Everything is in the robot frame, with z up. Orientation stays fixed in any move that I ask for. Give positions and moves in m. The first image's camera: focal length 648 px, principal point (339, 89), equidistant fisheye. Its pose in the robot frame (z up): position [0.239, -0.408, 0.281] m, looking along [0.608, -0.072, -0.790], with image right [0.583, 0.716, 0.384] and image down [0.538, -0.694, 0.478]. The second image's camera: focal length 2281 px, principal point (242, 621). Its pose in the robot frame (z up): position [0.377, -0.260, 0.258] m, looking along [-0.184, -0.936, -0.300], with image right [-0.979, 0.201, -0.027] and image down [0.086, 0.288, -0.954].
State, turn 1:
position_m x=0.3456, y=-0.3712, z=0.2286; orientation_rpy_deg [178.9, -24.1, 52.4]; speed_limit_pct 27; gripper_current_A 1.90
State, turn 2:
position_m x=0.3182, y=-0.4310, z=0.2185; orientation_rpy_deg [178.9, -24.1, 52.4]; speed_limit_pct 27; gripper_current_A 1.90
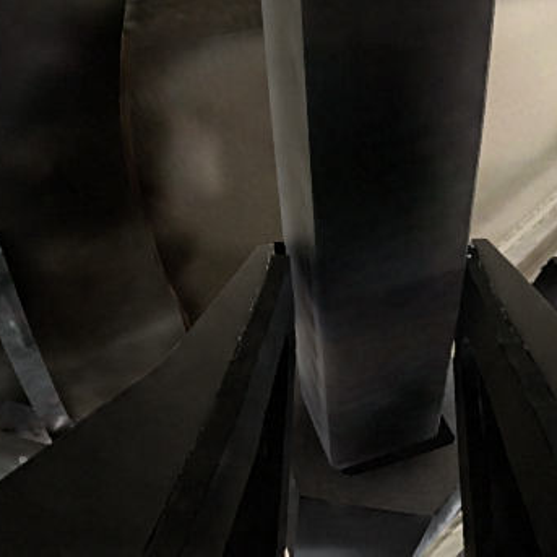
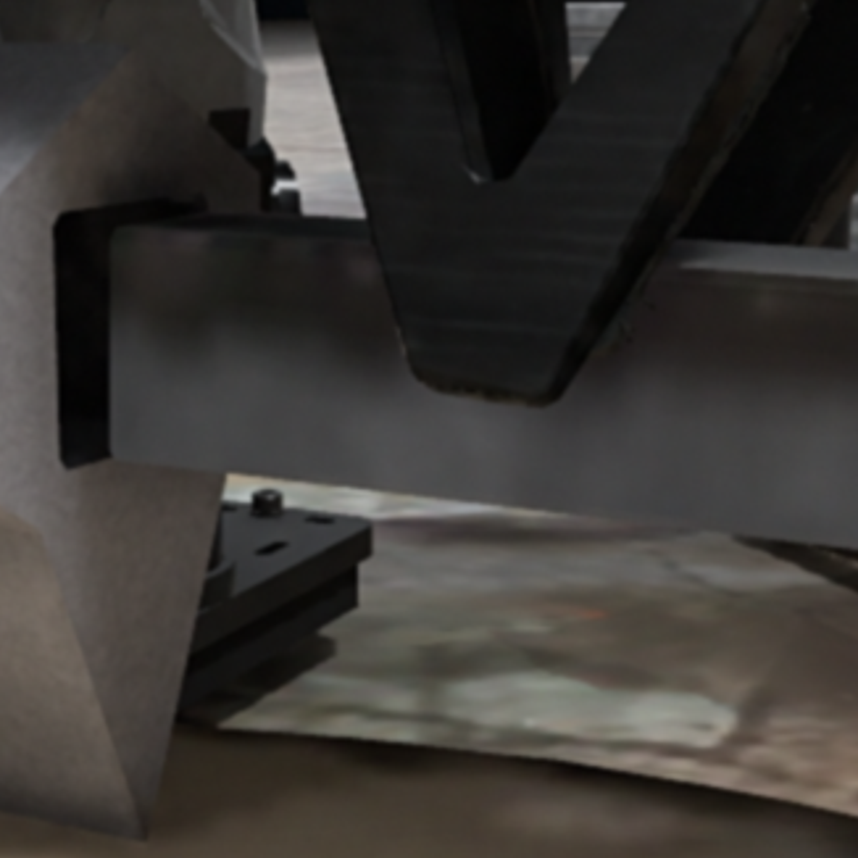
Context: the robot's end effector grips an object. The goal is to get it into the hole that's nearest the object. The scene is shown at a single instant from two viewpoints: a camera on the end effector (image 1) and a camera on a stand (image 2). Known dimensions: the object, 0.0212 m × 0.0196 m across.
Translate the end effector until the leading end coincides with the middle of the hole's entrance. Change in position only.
x=0.0031, y=0.0007, z=0.0006
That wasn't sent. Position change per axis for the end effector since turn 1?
x=-0.0274, y=-0.0598, z=-0.0101
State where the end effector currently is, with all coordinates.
x=0.3182, y=-0.4310, z=0.2185
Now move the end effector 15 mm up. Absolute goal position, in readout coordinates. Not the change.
x=0.3182, y=-0.4310, z=0.2335
